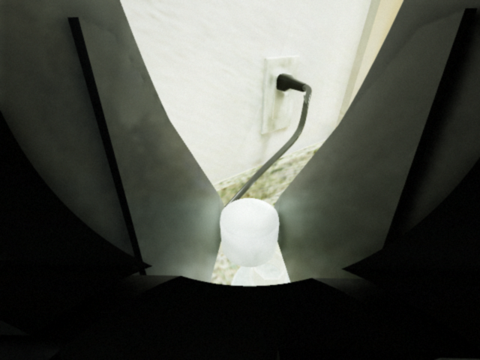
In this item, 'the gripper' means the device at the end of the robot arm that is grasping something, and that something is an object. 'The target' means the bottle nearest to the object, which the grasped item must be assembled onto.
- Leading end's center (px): (249, 242)
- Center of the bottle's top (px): (269, 263)
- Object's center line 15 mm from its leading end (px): (249, 221)
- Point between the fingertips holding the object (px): (246, 212)
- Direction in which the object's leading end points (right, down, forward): [0.01, 0.85, 0.53]
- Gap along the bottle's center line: 37.4 mm
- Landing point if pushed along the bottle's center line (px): (248, 278)
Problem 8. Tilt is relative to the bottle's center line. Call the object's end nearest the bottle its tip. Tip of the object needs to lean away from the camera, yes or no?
Yes
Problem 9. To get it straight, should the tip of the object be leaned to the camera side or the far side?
Lean it 4° to the far side.
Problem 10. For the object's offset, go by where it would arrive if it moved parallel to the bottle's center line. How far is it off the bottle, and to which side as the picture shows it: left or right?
13.0 mm to the left
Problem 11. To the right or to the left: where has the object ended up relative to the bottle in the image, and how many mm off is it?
To the left, 13.0 mm
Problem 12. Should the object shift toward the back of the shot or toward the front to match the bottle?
Toward the back
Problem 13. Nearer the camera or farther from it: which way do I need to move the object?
Farther from it.
